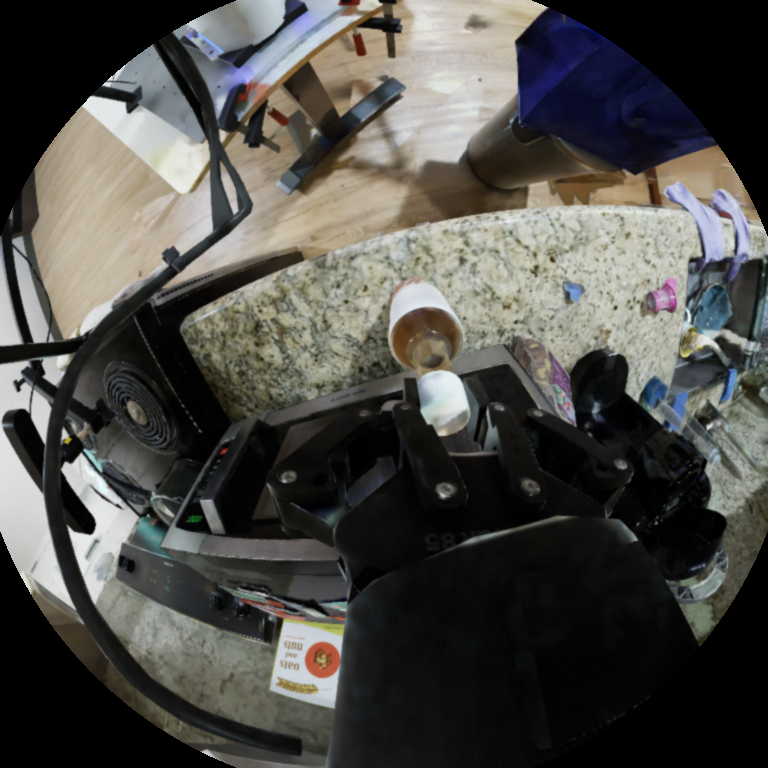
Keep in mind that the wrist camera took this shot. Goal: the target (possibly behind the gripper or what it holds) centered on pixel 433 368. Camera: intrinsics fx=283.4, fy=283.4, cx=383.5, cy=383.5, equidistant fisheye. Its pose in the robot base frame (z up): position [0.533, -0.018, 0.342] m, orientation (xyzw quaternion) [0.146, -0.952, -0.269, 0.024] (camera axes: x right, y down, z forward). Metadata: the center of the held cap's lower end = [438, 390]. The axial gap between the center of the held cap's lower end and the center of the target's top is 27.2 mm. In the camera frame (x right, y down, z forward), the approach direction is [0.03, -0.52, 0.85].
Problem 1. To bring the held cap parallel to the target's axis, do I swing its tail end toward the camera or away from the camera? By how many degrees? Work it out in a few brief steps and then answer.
If it were straight, the held cap would be seen about 34° from end-on
It's seen about 42° from end-on
Its tail end leans 42 - 34 = 8° away from the camera, so its leading end points toward the camera
Answer: toward, 8 degrees

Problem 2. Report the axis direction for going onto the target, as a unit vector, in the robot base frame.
[0.00, 0.00, -1.00]
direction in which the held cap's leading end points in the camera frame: [0.04, -0.64, 0.77]
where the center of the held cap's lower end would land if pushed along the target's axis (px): [433, 369]
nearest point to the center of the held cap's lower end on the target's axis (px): [439, 390]
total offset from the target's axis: 0.4 mm
